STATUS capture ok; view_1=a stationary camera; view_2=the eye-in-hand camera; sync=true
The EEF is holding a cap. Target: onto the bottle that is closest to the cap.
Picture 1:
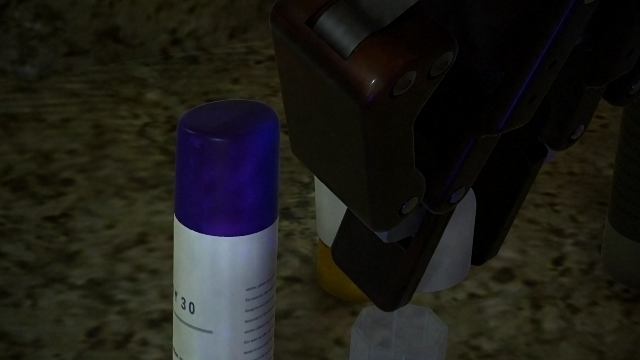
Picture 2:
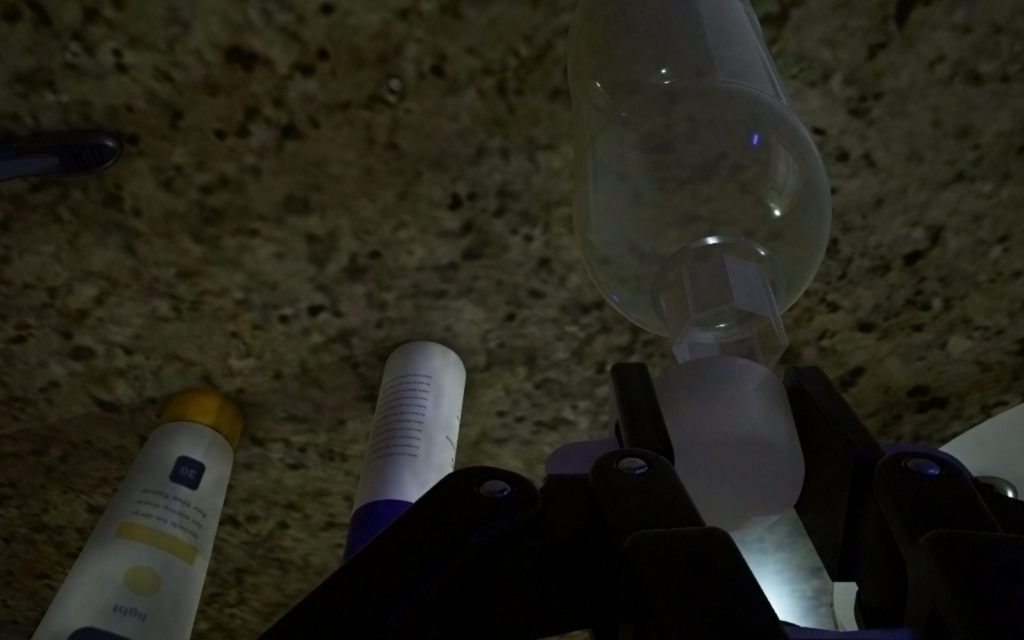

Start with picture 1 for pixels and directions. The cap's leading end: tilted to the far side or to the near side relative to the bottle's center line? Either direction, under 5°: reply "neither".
neither

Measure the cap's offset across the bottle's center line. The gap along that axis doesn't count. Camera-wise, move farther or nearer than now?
Nearer

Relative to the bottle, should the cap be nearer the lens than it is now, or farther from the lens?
Nearer
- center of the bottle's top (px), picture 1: x=400, y=327
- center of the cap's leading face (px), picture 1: x=410, y=260
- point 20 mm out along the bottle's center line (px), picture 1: x=406, y=255
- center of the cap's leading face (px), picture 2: x=711, y=411
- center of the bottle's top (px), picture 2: x=730, y=346
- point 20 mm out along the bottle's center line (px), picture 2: x=747, y=419
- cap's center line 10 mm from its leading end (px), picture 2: x=719, y=450
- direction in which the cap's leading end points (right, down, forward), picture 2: [0.04, -0.62, 0.78]
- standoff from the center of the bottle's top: 15 mm
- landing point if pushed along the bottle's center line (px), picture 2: x=701, y=357
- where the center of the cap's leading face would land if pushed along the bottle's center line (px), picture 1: x=405, y=313

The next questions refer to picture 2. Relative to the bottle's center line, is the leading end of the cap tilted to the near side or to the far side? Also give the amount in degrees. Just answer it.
0.7° to the far side
